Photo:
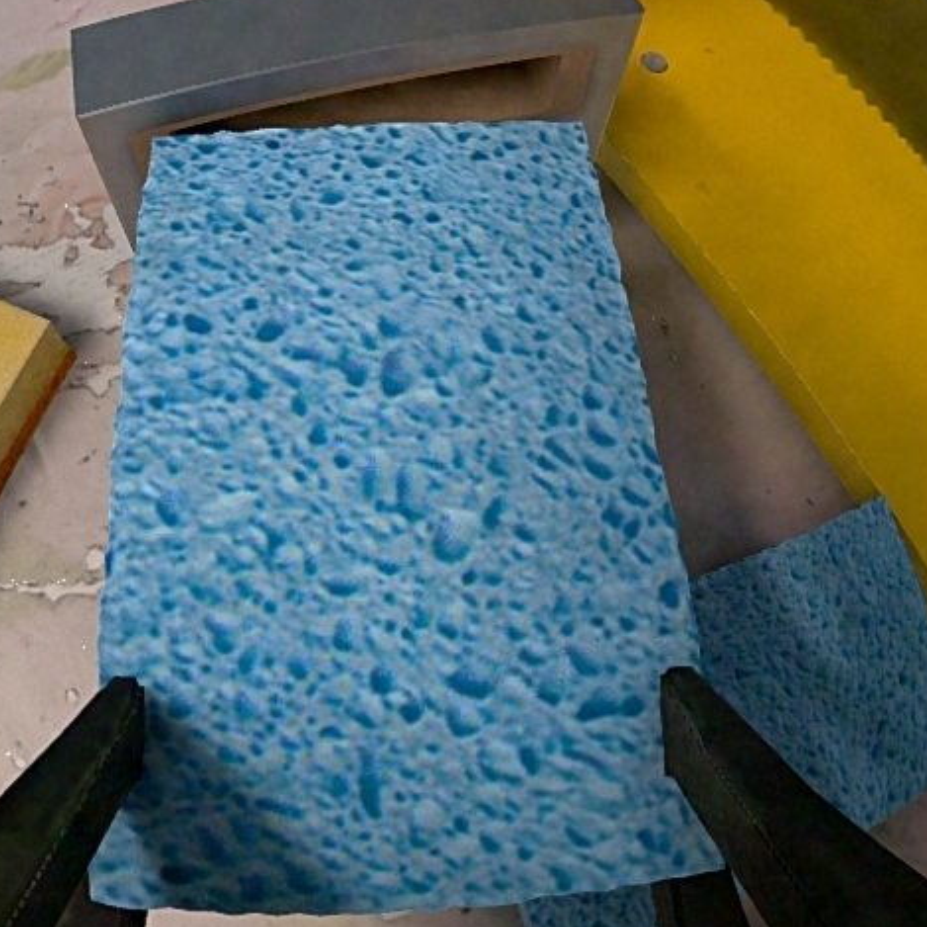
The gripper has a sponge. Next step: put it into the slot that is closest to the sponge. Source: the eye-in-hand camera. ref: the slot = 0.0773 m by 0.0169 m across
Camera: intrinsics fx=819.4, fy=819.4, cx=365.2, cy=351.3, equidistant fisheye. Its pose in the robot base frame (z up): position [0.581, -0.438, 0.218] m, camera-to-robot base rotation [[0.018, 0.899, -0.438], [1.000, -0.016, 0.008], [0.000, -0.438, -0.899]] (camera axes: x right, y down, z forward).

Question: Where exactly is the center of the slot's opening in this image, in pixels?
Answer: (374, 115)
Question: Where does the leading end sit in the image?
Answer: (368, 152)
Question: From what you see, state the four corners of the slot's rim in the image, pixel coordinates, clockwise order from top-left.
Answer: (168, 130), (564, 53), (549, 110), (185, 186)
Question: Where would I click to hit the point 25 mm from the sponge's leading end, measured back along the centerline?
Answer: (375, 264)
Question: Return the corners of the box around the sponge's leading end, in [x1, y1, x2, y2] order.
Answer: [150, 116, 582, 195]
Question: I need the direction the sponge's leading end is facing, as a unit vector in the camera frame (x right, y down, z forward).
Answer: [-0.04, -0.87, 0.50]
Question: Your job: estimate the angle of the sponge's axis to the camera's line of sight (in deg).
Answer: 46°
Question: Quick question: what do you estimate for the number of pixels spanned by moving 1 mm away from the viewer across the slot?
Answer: 3.3
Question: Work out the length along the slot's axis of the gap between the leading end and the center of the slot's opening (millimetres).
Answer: 12 mm
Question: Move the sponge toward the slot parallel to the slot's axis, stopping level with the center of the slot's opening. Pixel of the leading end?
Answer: (351, 107)
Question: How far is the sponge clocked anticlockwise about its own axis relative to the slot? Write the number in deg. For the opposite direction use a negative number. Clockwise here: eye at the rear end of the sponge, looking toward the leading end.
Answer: 1
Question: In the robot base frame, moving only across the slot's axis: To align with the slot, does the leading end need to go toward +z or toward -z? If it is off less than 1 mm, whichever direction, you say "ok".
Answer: -z
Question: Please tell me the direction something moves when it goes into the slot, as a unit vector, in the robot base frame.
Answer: [-0.97, -0.25, 0.00]
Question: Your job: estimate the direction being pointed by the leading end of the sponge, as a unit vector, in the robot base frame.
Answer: [-1.00, -0.02, -0.07]
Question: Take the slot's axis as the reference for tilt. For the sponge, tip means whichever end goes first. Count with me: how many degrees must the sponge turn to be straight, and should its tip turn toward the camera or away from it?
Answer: 7 degrees, toward the camera.
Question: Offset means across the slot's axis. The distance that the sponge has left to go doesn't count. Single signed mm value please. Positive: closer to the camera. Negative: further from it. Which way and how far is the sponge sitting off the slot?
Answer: 5
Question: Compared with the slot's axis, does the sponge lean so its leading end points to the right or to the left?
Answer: right
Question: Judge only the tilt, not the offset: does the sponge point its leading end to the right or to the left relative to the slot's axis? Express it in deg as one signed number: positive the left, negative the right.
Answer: -12
